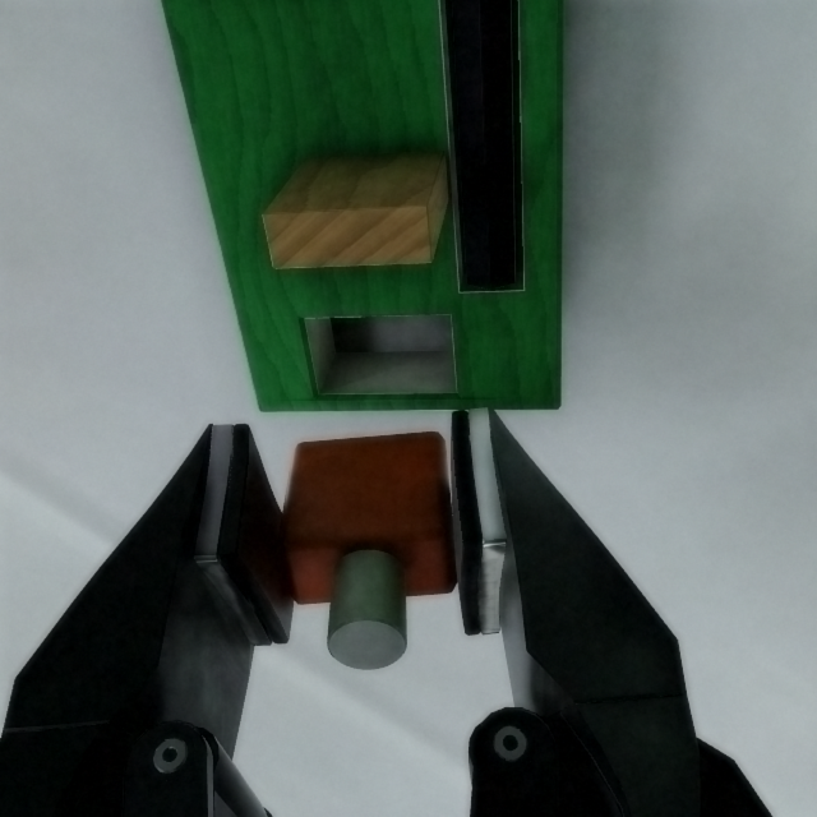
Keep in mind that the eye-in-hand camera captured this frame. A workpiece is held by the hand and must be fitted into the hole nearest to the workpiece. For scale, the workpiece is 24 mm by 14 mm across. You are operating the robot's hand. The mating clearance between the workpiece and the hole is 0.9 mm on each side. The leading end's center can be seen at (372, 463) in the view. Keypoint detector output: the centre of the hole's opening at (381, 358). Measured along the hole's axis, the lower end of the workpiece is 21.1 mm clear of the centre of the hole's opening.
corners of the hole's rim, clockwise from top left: (301, 318), (452, 314), (458, 396), (316, 398)
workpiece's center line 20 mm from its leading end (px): (369, 553)
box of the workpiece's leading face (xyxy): [294, 425, 446, 499]
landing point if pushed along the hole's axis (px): (391, 392)
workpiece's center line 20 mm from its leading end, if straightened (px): (348, 551)
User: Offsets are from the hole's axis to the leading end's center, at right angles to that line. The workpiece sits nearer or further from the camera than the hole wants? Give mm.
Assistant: Further, 6 mm.
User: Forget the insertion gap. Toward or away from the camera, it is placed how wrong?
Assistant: Too far away from the camera
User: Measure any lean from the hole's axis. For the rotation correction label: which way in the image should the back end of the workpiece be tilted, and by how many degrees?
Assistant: Left, 8.4°
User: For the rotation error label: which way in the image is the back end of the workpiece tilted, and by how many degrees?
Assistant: Right, 8.4°
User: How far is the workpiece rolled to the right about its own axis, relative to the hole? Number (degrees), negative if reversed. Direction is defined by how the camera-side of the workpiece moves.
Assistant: +0.5
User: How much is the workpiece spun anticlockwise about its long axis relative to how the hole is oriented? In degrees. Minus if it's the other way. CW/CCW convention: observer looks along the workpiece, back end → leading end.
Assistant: -0.5
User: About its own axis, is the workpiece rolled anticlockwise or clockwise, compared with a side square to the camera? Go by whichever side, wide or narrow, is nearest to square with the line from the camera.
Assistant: anticlockwise
